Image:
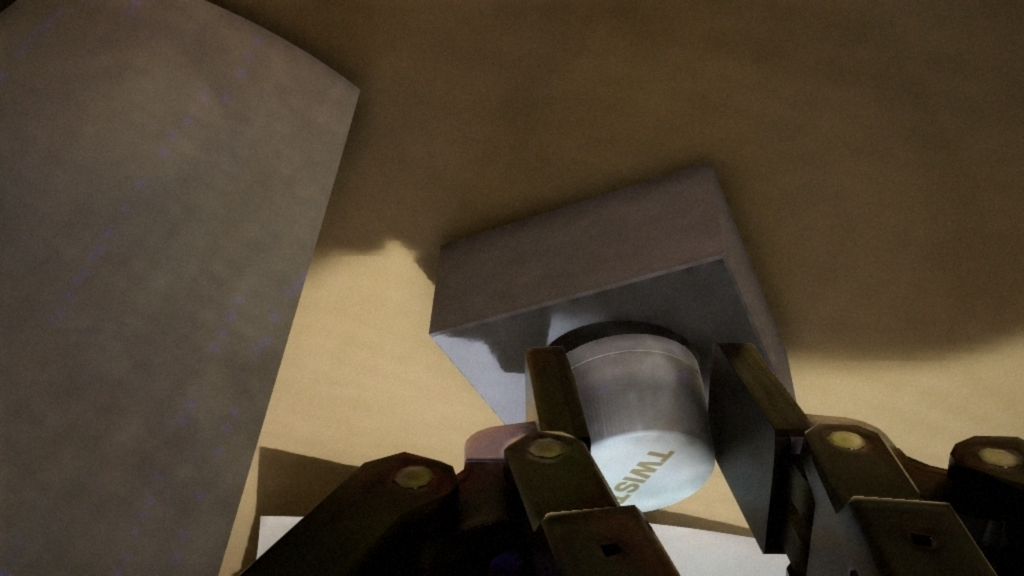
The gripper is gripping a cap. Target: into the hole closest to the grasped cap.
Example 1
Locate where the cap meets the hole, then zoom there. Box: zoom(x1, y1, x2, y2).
zoom(500, 240, 790, 530)
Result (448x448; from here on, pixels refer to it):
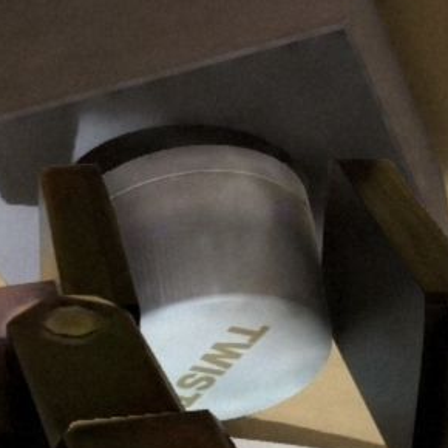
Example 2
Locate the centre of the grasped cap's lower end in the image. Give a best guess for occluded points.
(185,222)
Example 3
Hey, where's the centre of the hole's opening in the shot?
(182,201)
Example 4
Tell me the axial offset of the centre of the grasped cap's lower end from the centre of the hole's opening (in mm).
4.0
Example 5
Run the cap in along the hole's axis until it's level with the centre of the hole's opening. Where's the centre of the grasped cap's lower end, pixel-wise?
(184,197)
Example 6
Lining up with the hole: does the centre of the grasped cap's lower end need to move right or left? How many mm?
0.2 mm left
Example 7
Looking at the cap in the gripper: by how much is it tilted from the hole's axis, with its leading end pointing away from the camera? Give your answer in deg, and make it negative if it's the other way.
1
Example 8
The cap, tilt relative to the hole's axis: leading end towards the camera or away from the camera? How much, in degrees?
1° away
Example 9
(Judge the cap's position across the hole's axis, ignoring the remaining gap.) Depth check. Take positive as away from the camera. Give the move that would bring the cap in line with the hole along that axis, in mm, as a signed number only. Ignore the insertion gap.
+0.8
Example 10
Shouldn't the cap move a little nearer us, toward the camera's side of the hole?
No
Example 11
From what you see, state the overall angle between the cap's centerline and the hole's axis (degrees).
7
